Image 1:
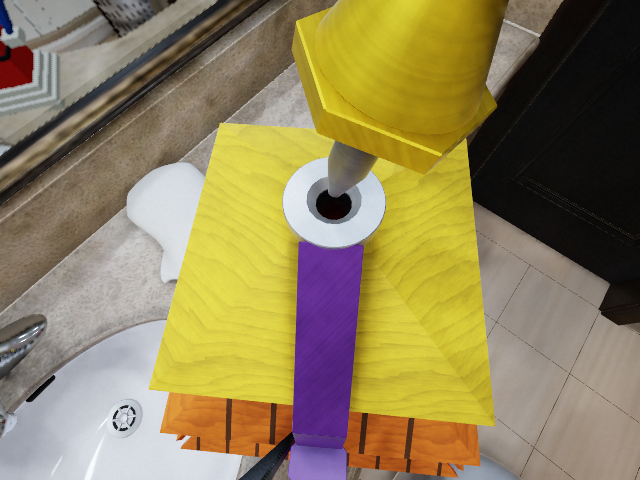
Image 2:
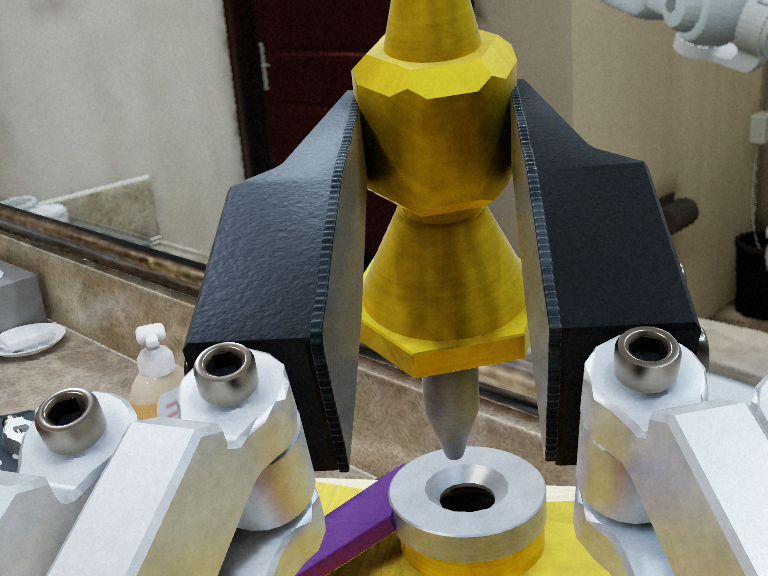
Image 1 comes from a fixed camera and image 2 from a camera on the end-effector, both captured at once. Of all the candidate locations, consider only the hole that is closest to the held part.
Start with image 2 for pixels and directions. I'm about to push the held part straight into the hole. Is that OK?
Not yet. Swing the held part's top 14.2 deg away from the camera, pivoting on its lower end. Move the held part 1.9 mm right. Then slide it straight in.
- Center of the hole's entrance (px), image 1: (334,199)
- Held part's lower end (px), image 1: (334,191)
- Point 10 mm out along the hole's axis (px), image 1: (335,179)
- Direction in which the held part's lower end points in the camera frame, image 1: [-0.23, 0.38, 0.89]
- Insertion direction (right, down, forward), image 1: [0.01, 0.38, 0.93]
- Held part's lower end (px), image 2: (454,453)
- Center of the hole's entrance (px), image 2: (466,487)
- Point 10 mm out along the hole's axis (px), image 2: (463,441)
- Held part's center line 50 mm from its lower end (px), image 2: (442,225)
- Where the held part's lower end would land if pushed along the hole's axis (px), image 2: (456,487)
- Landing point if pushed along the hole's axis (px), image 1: (333,205)
